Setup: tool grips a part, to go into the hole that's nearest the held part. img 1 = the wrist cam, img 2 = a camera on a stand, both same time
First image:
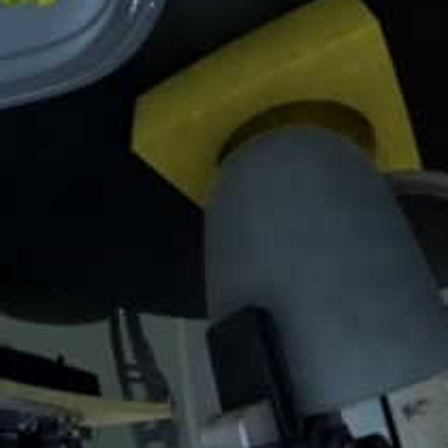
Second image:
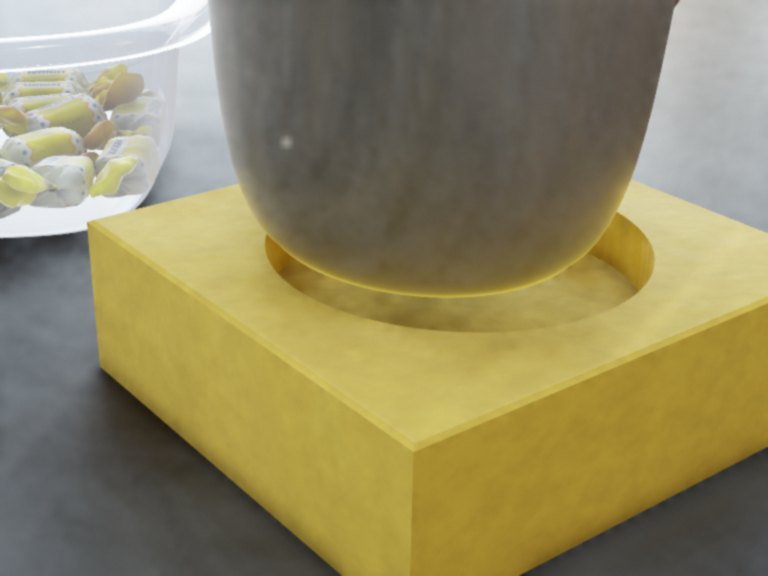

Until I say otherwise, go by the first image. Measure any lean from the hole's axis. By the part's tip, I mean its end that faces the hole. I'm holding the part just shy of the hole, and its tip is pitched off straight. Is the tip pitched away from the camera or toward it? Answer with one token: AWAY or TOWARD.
TOWARD
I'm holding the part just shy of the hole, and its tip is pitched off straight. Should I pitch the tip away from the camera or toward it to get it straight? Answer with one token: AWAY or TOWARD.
AWAY
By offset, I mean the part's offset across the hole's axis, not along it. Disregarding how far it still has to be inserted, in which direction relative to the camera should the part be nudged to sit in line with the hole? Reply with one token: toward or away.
away
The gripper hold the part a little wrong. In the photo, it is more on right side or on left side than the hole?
Left side
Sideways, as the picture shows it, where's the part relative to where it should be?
Too far left
